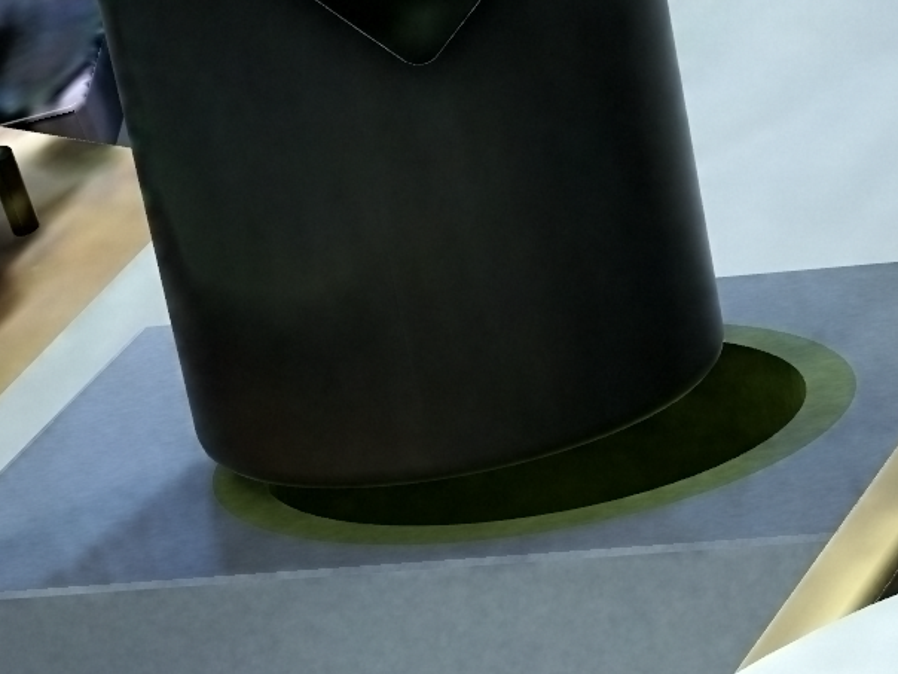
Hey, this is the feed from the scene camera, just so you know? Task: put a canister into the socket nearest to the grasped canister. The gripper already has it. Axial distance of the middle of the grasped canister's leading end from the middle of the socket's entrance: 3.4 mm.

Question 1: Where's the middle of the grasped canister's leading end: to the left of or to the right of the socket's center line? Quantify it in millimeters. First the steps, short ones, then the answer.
Leading end at (463, 398), socket at (533, 426)
Gap along the axis ≈ 3.4 mm
Pushed straight in, it lands at (468, 425)
Its miss has a component of 63.7 px left
Scale that way ≈ 8.4 px/mm
Offset = 63.7 / 8.4 = 7.6 mm
So: Left, 7.6 mm

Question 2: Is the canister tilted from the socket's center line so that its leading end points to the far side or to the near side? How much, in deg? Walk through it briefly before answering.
If it were straight, the canister would be seen about 73° from end-on
It's seen about 73° from end-on
Its back end leans 73 - 73 = 0°
So: 0°

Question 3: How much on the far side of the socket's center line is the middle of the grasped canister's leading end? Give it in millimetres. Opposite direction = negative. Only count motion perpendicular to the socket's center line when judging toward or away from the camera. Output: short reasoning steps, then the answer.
Leading end at (463, 398), socket at (533, 426)
Gap along the axis ≈ 3.4 mm
Pushed straight in, it lands at (468, 425)
Its miss has a component of 12.6 px to the far side
Scale that way ≈ 2.55 px/mm
Offset = 12.6 / 2.55 = 4.9 mm
So: 4.9
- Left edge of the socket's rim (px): (261, 473)
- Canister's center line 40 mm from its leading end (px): (398, 77)
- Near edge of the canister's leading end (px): (476, 480)
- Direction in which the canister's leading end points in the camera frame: [0.18, 0.94, 0.30]
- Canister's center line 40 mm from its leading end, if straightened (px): (407, 75)
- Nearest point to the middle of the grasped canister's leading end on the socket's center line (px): (528, 399)
